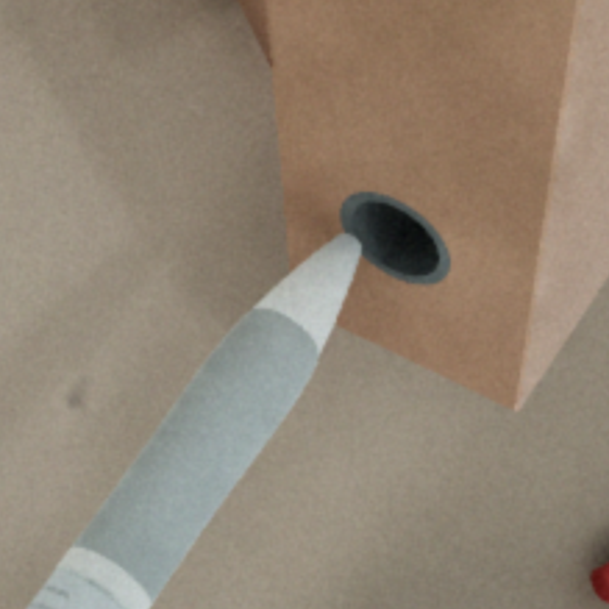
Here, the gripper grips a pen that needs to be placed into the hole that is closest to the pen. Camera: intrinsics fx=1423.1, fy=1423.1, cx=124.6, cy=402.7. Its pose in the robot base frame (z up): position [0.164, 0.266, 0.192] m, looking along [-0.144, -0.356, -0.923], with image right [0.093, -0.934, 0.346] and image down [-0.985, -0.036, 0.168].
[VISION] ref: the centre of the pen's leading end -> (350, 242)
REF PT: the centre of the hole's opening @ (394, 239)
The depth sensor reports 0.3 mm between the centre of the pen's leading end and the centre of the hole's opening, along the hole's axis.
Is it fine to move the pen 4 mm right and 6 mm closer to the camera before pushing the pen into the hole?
Yes. It's already straight, so go ahead.
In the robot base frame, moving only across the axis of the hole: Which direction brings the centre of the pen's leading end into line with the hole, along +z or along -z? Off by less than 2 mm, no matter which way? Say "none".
+z
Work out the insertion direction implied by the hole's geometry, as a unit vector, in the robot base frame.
[0.72, -0.64, -0.25]
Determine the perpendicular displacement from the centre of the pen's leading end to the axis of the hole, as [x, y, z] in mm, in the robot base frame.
[0.7, -1.8, 6.7]
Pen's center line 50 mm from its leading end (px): (114, 571)
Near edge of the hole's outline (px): (412, 216)
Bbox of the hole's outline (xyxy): [350, 201, 439, 276]
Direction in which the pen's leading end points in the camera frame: [0.56, -0.74, 0.37]
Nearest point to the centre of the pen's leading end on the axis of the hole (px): (393, 241)
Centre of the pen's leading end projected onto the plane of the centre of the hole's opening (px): (351, 240)
